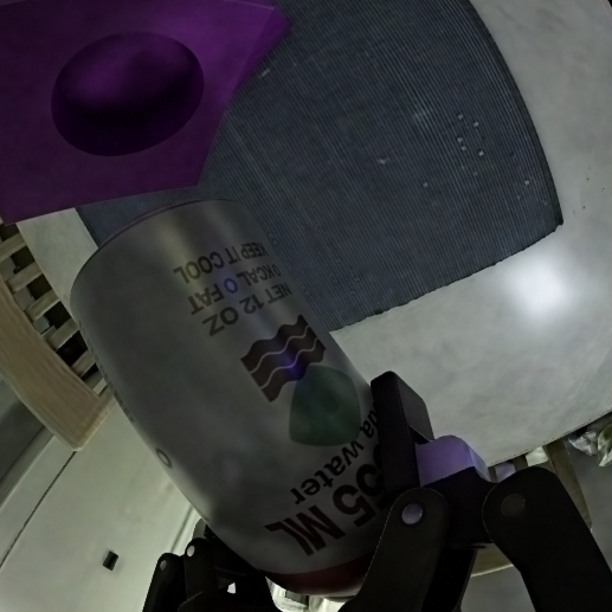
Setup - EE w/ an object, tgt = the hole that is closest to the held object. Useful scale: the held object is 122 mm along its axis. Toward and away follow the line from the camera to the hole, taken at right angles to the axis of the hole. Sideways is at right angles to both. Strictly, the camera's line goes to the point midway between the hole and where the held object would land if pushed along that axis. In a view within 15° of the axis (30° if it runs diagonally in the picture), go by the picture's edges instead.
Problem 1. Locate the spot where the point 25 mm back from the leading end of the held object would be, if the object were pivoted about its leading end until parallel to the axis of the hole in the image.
[175, 325]
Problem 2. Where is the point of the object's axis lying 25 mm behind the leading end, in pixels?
[191, 317]
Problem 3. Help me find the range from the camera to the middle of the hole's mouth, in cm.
15.5 cm
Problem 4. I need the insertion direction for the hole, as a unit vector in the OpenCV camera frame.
[-0.39, -0.91, 0.14]
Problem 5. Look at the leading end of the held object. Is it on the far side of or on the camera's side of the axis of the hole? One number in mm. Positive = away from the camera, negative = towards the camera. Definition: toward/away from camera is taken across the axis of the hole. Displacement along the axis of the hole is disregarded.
0.5
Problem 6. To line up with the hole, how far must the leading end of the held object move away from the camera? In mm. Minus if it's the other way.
-0.5
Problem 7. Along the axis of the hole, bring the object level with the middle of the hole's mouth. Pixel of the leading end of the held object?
[128, 102]
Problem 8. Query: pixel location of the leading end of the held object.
[154, 253]
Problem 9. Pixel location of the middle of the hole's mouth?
[126, 101]
